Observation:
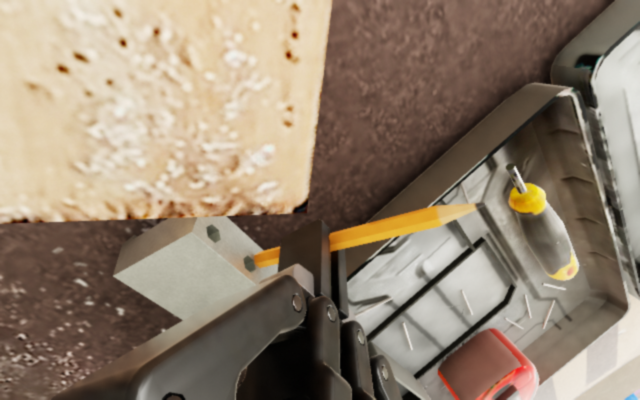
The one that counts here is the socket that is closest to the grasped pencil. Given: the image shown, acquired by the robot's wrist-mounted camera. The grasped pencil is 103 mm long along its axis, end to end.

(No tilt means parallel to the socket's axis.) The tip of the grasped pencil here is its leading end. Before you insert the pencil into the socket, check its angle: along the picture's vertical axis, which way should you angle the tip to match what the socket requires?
Down
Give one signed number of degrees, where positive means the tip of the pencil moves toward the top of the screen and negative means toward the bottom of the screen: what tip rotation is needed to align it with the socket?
-8.8
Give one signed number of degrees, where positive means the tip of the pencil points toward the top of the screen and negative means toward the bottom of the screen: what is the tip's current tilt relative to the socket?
8.8
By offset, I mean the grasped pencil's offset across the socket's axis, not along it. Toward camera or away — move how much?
5.9 mm toward the camera.
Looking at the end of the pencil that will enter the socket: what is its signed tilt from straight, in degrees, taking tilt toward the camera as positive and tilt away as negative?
-11.4°
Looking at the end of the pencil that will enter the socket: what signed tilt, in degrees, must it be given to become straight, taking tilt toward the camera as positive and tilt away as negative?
11.4°
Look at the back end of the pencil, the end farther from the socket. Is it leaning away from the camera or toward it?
Toward it
